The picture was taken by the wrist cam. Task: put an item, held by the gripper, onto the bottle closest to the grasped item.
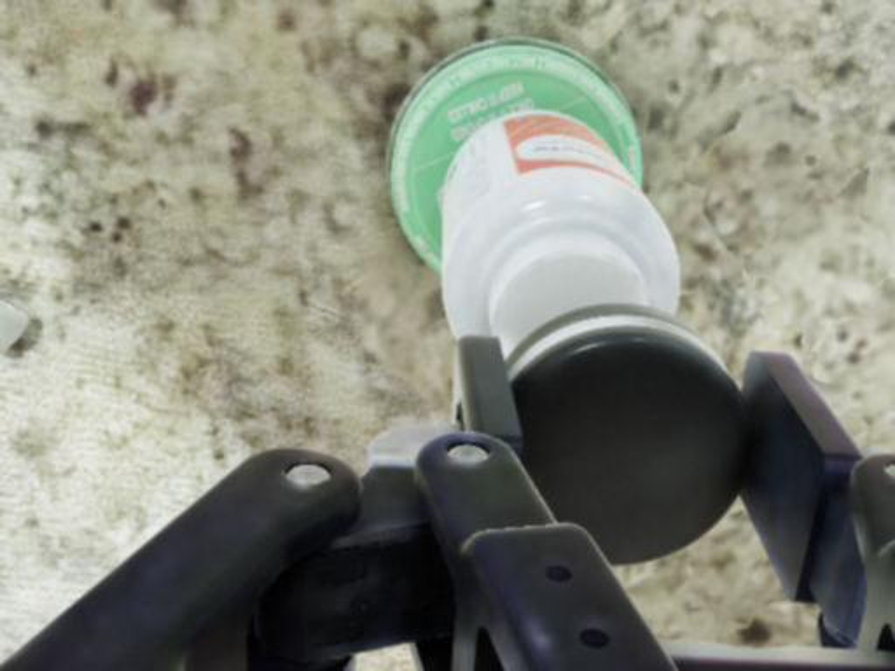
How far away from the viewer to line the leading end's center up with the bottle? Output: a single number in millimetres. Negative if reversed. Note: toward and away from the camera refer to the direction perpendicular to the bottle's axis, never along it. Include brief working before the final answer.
Leading end at (608, 416), bottle at (574, 329)
Gap along the axis ≈ 32.9 mm
Pushed straight on, it lands at (583, 341)
Its miss has a component of 14.7 px away from the viewer
Scale that way ≈ 4.84 px/mm
Offset = 14.7 / 4.84 = 3.0 mm
So: -3.0
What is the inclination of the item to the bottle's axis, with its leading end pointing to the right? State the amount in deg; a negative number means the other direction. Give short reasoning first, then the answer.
Leading end at (608, 416)
10 mm back along its center line: (618, 445)
If it were straight, that would be at (618, 444)
The difference has a component of 0.6 px to the left
At about 6.53 px/mm, that's 0.6 / 6.53 = 0.1 mm
Its rear end leans asin(0.1 / 10) = 1° that way, so its leading end points to the right
So: 1
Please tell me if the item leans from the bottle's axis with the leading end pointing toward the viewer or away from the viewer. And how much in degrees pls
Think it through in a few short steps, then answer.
If it were straight, the item would be seen about 27° from end-on
It's seen about 28° from end-on
Its rear end leans 28 - 27 = 1° away from the viewer, so its leading end points toward the viewer
So: toward, 1°
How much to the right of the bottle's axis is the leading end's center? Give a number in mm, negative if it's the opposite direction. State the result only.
0.8
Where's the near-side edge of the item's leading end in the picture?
(572, 308)
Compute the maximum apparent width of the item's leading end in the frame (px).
247 px
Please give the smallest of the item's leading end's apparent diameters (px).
216 px
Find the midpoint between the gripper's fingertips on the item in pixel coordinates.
(614, 396)
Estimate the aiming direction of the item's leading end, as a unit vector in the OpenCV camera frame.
[-0.01, -0.38, 0.92]
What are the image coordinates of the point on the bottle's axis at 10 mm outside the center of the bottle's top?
(581, 348)
